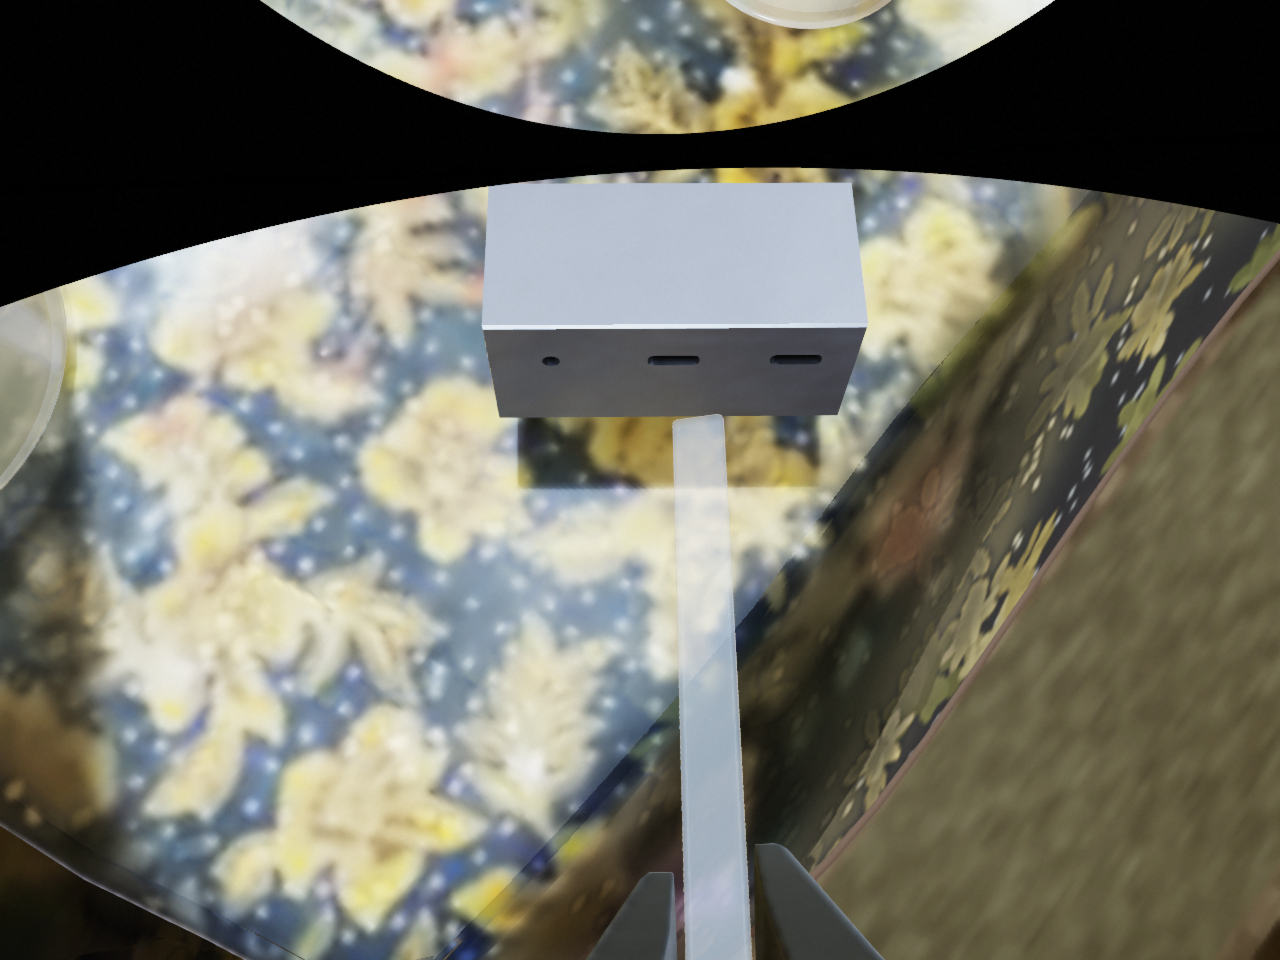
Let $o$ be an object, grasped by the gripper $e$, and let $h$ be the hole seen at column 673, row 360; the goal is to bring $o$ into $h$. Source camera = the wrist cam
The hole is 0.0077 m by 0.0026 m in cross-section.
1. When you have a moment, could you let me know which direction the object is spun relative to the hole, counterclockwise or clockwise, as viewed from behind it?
Counterclockwise

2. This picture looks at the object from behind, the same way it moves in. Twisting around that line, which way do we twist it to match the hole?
Clockwise.

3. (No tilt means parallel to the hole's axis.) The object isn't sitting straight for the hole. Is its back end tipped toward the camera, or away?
Toward

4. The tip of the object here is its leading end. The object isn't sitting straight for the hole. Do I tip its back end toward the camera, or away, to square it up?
Away

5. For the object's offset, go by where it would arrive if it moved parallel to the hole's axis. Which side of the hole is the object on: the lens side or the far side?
the lens side

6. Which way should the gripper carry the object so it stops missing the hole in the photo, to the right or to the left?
It should carry it to the left.

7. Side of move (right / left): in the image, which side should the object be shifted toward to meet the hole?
Left
